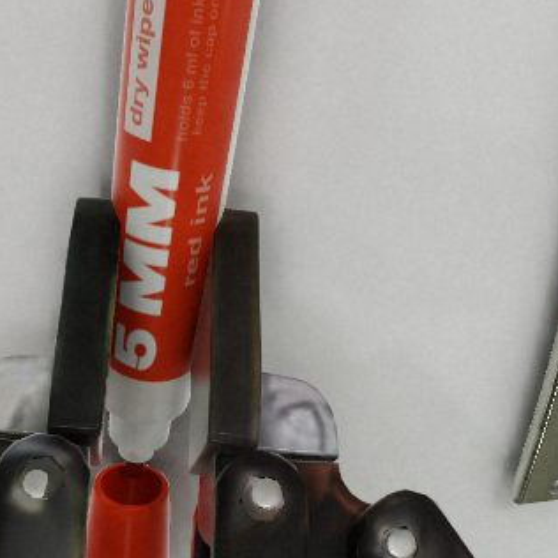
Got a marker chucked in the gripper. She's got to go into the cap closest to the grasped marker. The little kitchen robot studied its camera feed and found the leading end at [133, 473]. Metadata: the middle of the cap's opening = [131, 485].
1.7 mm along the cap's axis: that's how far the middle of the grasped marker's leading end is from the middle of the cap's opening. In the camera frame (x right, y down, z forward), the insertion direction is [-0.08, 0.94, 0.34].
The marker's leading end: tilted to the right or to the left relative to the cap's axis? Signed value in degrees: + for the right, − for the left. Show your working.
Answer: Leading end at [133, 473]
50 mm back along its center line: [161, 259]
If it were straight, that would be at [153, 239]
The difference has a component of 9.3 px to the right
At about 6.22 px/mm, that's 9.3 / 6.22 = 1.5 mm
Its tail end leans asin(1.5 / 50) = 2° that way, so its leading end points to the left
So: -2
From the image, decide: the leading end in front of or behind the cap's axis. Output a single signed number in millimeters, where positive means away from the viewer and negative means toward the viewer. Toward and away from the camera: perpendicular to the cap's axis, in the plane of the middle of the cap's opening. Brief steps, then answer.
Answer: Leading end at [133, 473], cap at [131, 485]
Gap along the axis ≈ 1.7 mm
Pushed straight in, it lands at [132, 479]
Its miss has a component of 5.7 px away from the viewer
Scale that way ≈ 3.3 px/mm
Offset = 5.7 / 3.3 = 1.7 mm
So: +1.7
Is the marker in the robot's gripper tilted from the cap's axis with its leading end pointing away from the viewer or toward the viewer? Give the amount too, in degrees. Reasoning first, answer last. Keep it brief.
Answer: If it were straight, the marker would be seen about 50° from end-on
It's seen about 42° from end-on
Its tail end leans 50 - 42 = 8° toward the viewer, so its leading end points away from the viewer
So: away, 8 degrees
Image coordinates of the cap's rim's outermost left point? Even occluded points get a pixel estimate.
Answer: [100, 482]
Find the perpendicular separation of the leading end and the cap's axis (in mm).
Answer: 1.7 mm
